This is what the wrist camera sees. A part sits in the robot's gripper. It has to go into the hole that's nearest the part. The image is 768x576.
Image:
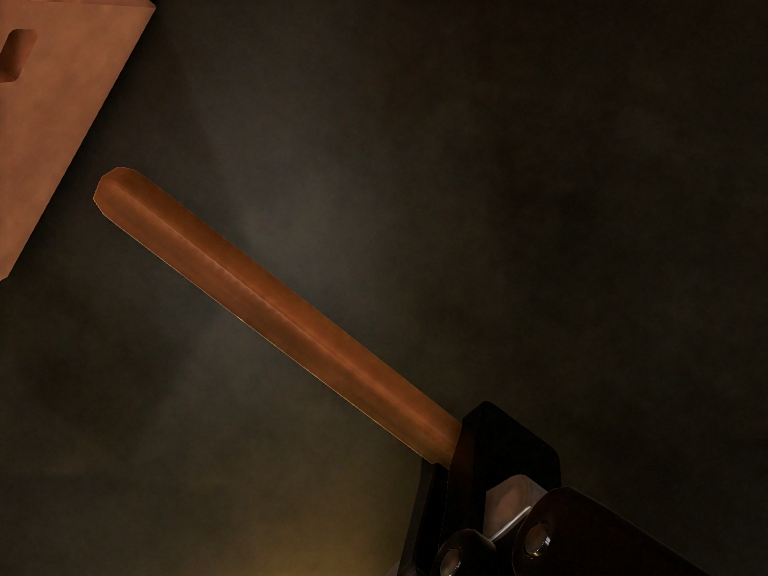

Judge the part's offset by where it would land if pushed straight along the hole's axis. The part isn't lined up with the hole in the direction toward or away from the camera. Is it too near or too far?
Too far
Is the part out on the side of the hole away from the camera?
Yes
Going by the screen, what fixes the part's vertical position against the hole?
Bring it higher
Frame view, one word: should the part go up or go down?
up
